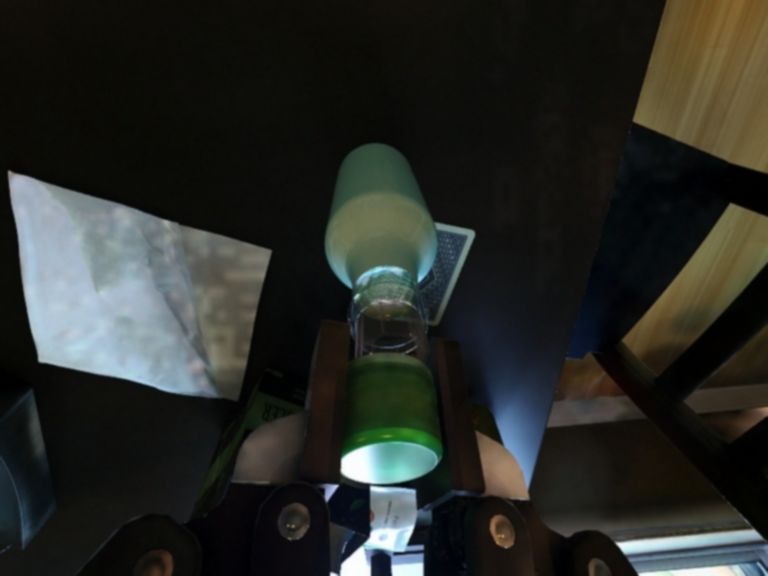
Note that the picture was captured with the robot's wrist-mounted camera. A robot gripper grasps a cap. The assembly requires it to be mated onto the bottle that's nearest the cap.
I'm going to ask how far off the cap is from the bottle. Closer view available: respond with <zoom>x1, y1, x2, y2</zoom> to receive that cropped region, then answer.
<zoom>290, 290, 490, 490</zoom>
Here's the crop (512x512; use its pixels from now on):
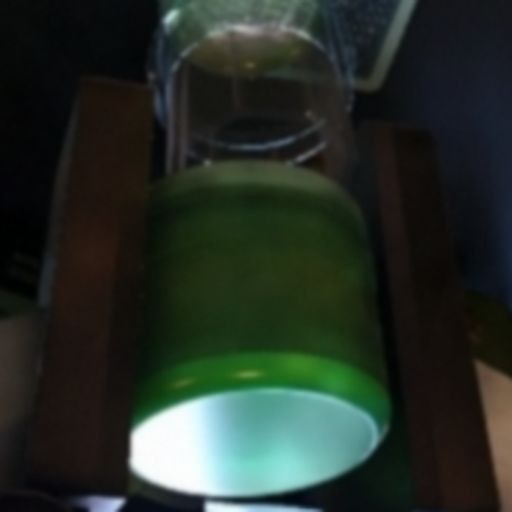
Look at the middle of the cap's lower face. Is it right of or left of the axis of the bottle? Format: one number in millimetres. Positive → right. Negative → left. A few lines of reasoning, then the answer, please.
Leading end at (238, 237), bottle at (262, 179)
Gap along the axis ≈ 5.5 mm
Pushed straight on, it lands at (235, 197)
Its miss has a component of 28.0 px left
Scale that way ≈ 9.49 px/mm
Offset = 28.0 / 9.49 = 3.0 mm
=> -3.0
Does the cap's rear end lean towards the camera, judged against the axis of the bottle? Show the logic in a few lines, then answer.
If it were straight, the cap would be seen about 48° from end-on
It's seen about 56° from end-on
Its rear end leans 56 - 48 = 8° away from the camera, so its leading end points towards the camera
=> no
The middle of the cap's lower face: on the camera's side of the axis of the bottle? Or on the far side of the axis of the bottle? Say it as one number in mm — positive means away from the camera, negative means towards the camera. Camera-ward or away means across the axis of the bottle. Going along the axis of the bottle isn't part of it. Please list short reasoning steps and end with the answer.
Leading end at (238, 237), bottle at (262, 179)
Gap along the axis ≈ 5.5 mm
Pushed straight on, it lands at (235, 197)
Its miss has a component of 15.3 px away from the camera
Scale that way ≈ 6.84 px/mm
Offset = 15.3 / 6.84 = 2.2 mm
=> 2.2
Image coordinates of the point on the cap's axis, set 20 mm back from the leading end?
(250, 439)
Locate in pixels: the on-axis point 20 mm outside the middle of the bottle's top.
(278, 344)
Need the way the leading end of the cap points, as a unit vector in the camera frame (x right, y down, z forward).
[-0.05, -0.66, 0.74]
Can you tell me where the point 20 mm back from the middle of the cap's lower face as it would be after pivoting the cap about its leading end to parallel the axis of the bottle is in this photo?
(249, 421)
